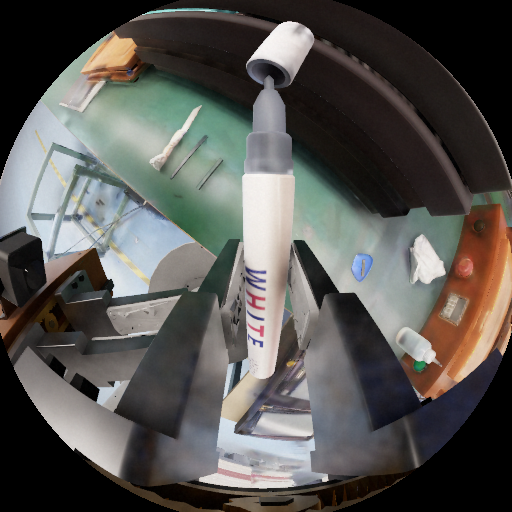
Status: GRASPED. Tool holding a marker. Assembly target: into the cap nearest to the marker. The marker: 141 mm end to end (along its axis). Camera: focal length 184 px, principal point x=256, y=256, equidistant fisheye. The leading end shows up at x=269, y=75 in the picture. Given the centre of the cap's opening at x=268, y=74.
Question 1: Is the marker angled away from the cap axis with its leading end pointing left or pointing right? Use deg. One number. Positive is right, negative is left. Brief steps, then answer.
Leading end at x=269, y=75
50 mm back along its center line: x=267, y=222
If it were straight, that would be at x=202, y=216
The difference has a component of 66.3 px right
At about 3.24 px/mm, that's 66.3 / 3.24 = 20.5 mm
Its rear end leans asin(20.5 / 50) = 24° that way, so its leading end points left
Answer: -24
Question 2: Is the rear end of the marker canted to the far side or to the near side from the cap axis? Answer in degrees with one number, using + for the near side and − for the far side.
-6
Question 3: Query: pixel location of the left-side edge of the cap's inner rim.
x=251, y=67
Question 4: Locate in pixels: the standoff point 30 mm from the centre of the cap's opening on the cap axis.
x=227, y=149
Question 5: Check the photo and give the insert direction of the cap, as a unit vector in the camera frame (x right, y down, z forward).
[0.38, -0.89, -0.25]
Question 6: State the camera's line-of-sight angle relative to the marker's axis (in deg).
61 deg
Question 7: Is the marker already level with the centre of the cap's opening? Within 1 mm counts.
yes
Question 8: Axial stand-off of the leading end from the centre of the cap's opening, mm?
0.3 mm
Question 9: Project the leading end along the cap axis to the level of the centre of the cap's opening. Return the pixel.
x=269, y=75
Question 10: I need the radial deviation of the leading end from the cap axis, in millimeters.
0.5 mm
